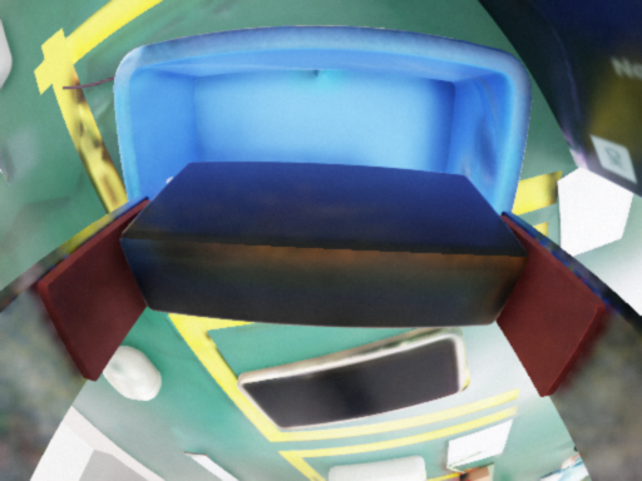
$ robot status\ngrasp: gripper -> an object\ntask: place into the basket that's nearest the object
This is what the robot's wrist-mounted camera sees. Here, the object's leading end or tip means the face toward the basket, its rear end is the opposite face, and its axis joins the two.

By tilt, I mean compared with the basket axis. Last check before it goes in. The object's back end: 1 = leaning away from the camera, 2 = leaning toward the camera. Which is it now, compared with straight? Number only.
1
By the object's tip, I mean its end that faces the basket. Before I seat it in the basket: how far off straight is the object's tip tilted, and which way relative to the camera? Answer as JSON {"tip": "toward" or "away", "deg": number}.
{"tip": "toward", "deg": 8}
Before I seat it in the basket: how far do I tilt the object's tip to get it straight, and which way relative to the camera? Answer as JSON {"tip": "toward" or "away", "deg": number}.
{"tip": "away", "deg": 8}
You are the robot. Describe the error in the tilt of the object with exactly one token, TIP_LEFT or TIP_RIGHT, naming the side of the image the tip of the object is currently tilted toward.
TIP_LEFT
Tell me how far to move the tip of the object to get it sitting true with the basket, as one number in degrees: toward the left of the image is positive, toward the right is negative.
-3°
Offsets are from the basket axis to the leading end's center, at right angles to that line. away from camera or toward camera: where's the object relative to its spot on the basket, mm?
away from camera, 2.9 mm
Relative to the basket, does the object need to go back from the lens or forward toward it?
Forward toward the lens, 2.9 mm.
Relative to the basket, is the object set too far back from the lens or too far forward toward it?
Too far back from the lens, 2.9 mm.
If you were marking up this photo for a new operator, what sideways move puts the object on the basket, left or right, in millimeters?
Left, 5.1 mm
